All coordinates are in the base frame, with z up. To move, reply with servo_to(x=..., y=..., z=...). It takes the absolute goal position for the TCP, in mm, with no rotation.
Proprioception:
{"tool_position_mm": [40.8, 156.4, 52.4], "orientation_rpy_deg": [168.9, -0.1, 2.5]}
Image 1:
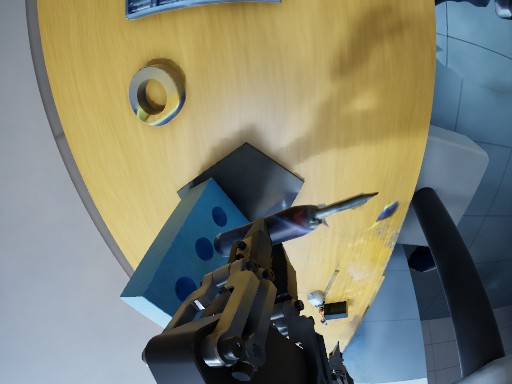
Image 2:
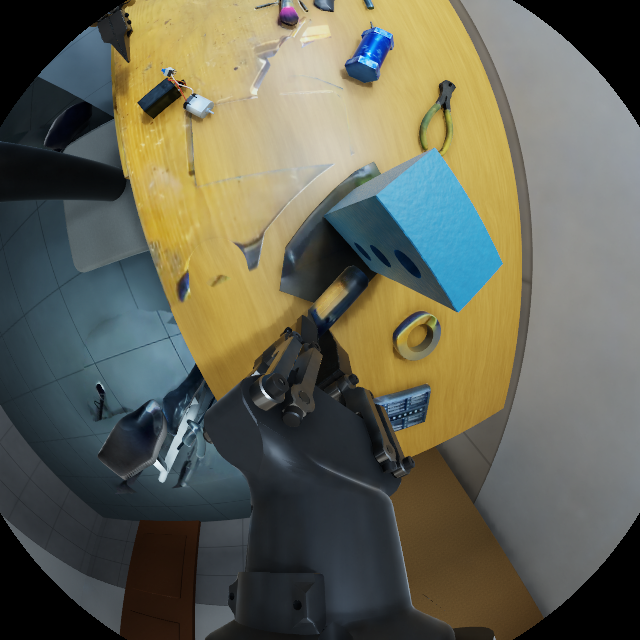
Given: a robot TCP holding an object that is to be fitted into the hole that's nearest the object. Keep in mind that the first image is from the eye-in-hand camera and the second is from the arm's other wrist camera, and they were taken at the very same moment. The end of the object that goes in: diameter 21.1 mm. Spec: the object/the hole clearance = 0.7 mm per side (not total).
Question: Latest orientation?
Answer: [168.9, -0.1, 2.5]
